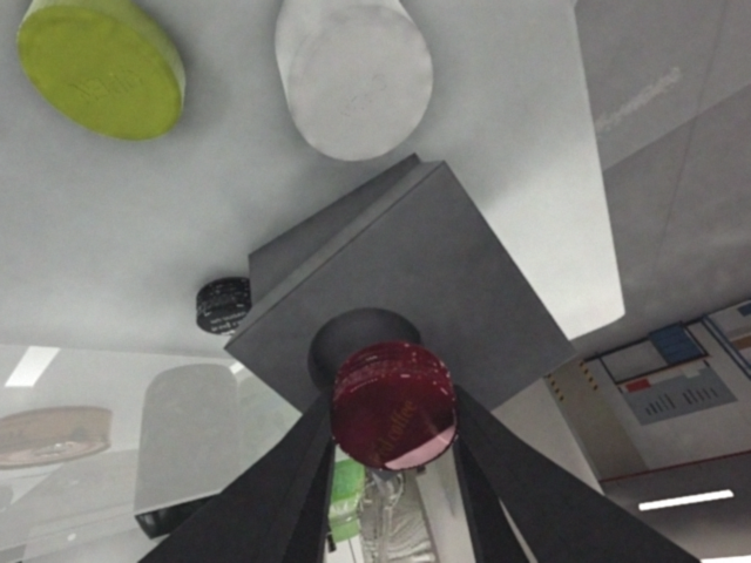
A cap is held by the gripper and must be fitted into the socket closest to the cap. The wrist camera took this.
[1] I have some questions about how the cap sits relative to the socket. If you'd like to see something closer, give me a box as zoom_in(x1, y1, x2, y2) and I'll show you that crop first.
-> zoom_in(290, 200, 560, 470)
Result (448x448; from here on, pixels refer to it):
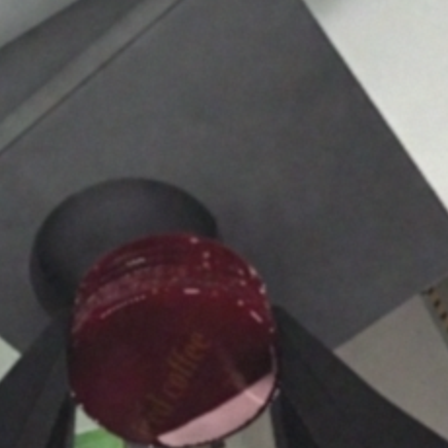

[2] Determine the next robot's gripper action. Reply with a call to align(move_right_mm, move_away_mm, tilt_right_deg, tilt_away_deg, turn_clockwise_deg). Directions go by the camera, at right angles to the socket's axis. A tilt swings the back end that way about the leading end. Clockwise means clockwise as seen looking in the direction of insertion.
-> align(-7.3, -3.2, 5, -3, 0)

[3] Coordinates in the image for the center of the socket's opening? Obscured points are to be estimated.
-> (129, 267)

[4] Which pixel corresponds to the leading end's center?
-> (170, 308)

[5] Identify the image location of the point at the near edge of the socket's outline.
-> (115, 178)

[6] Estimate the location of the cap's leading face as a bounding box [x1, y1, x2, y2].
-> [75, 228, 264, 378]

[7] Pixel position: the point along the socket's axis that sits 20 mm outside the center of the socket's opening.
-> (134, 330)

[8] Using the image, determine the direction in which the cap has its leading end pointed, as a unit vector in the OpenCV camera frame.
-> [0.01, -0.39, 0.92]

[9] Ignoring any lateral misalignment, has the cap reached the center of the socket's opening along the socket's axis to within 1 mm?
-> No

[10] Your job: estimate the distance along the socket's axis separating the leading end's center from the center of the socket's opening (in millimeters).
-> 12 mm

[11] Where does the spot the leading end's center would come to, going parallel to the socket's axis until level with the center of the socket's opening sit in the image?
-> (163, 275)

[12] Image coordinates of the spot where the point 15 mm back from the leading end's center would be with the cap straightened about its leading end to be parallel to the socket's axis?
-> (181, 364)

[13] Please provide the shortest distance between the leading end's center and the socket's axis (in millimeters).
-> 8 mm
